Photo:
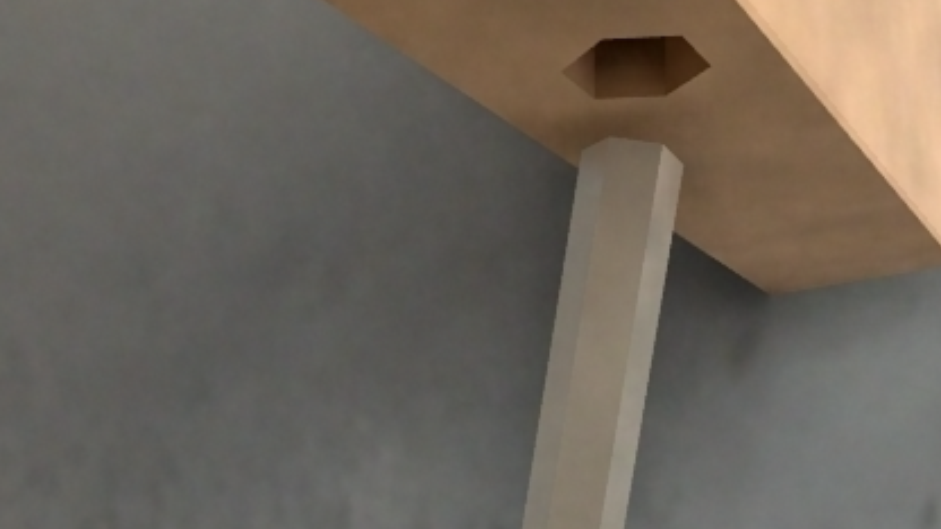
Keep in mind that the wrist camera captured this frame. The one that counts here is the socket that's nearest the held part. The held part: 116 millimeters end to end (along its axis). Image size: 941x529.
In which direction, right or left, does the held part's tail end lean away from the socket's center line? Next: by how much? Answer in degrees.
10° left
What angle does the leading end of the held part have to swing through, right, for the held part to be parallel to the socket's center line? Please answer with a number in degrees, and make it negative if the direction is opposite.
-10
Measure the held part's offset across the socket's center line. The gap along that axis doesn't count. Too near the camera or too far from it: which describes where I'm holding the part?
Too far from it.
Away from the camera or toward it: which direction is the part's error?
Away from the camera.
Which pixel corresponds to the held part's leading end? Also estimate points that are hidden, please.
(632, 157)
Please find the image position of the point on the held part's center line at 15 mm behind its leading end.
(598, 372)
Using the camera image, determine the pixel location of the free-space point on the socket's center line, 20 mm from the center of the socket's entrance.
(638, 393)
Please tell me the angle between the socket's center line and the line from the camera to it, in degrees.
66
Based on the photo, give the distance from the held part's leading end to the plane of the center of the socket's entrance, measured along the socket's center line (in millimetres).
1.9
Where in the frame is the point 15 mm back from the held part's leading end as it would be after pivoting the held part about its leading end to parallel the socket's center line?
(634, 373)
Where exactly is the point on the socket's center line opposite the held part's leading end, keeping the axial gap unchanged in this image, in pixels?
(635, 100)
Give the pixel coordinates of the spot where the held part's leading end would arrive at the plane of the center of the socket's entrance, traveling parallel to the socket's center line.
(632, 129)
